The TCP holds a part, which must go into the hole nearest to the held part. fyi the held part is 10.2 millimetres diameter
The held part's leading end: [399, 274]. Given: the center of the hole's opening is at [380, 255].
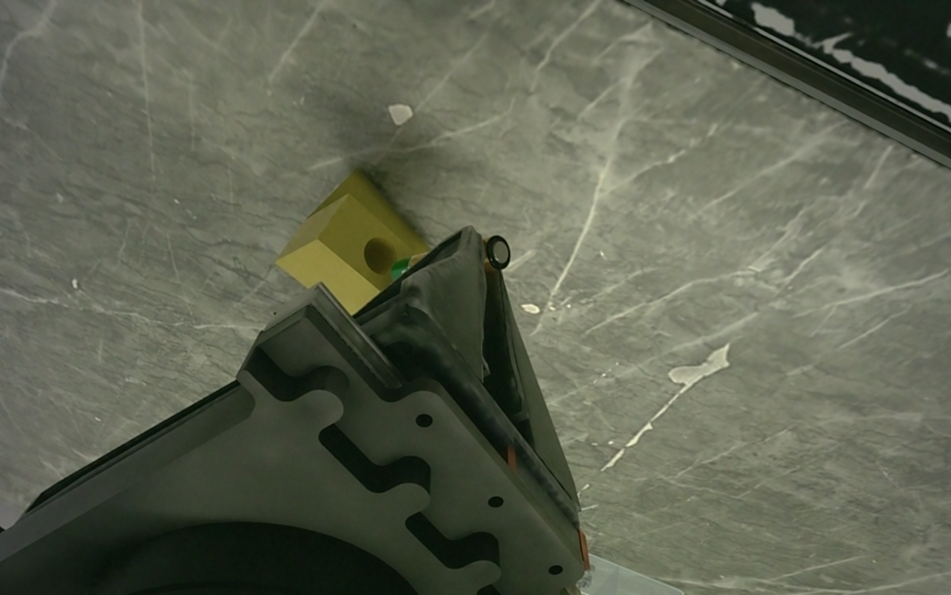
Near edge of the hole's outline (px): [365, 261]
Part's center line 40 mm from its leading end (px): [490, 254]
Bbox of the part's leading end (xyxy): [388, 260, 411, 289]
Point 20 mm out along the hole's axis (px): [413, 242]
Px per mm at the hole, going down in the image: 2.9
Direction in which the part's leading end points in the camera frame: [-0.74, 0.12, 0.66]
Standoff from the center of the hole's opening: 7.7 mm
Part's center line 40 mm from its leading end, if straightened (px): [476, 248]
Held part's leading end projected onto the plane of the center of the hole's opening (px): [387, 279]
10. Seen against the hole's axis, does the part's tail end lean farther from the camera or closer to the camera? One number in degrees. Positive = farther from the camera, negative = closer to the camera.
+7
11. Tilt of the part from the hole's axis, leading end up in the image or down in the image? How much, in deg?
Up, 5°
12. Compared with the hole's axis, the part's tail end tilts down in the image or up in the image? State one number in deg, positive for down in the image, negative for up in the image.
+5
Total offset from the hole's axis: 8.4 mm
